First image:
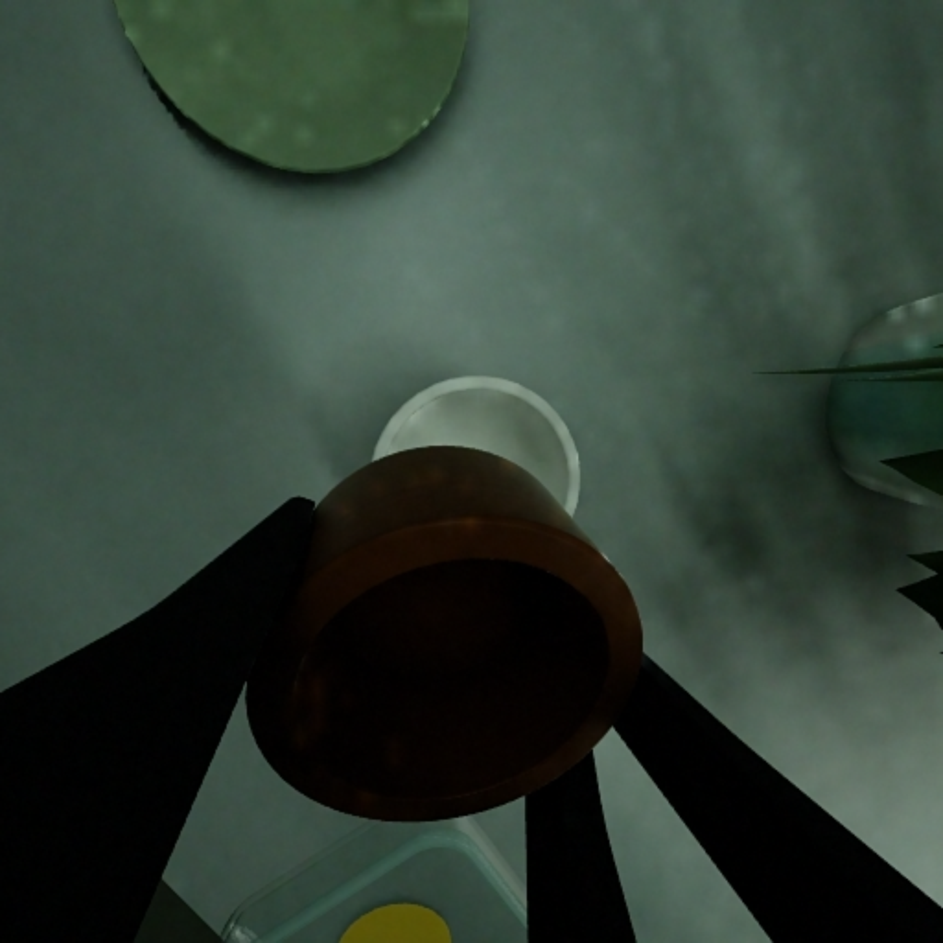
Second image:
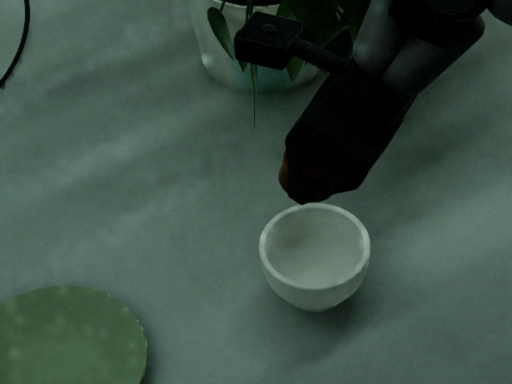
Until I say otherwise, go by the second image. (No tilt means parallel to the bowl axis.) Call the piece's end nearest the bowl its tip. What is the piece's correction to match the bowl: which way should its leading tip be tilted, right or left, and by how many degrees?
Right, 13 degrees
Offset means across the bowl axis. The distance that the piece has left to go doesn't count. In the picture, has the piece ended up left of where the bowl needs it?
Yes
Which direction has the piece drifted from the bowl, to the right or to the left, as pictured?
It has drifted to the left.
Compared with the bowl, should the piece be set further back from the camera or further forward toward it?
Further back
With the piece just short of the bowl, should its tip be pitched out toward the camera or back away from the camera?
Back away from the camera
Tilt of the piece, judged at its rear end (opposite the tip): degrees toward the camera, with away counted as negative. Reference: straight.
-3°
